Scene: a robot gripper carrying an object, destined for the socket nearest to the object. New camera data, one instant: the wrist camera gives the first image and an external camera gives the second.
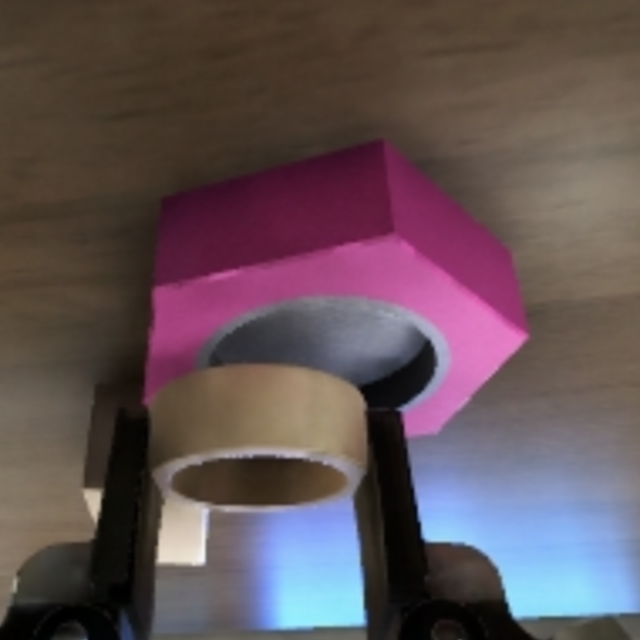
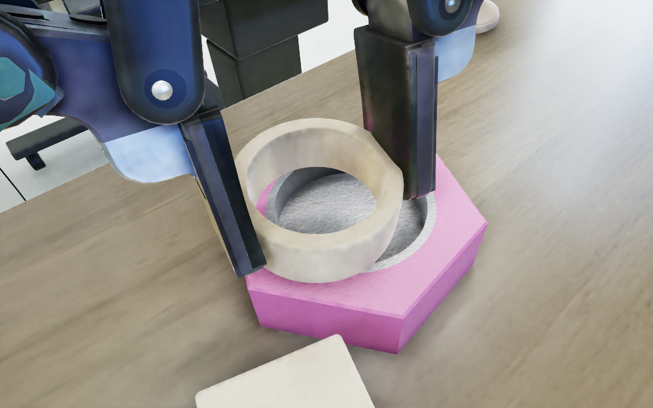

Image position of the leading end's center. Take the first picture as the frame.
(257, 410)
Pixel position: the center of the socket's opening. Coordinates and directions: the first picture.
(320, 375)
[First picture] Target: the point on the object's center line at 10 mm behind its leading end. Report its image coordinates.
(258, 459)
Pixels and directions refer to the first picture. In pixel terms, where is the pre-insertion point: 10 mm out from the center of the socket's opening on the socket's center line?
(322, 421)
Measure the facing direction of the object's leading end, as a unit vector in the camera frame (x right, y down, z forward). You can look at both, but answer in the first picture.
[-0.02, -0.94, 0.35]
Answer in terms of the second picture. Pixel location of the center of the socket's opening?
(350, 202)
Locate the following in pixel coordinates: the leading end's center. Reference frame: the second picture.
(316, 213)
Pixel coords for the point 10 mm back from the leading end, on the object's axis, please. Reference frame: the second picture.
(316, 188)
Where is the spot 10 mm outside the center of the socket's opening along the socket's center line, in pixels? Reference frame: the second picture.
(349, 176)
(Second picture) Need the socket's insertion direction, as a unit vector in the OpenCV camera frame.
[0.05, 0.68, 0.73]
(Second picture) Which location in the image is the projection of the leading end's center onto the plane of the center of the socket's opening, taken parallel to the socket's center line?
(318, 226)
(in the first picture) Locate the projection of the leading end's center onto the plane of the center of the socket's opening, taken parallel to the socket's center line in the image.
(257, 384)
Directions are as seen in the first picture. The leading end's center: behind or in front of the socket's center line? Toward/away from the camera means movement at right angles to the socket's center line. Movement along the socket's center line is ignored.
behind
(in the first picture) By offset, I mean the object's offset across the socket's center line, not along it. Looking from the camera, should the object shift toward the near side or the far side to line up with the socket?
Near side
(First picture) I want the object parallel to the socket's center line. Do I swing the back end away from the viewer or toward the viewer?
toward
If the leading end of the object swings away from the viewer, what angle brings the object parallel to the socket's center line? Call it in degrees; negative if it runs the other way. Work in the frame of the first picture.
6
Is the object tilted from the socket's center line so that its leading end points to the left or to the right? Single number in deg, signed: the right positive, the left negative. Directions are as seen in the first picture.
0
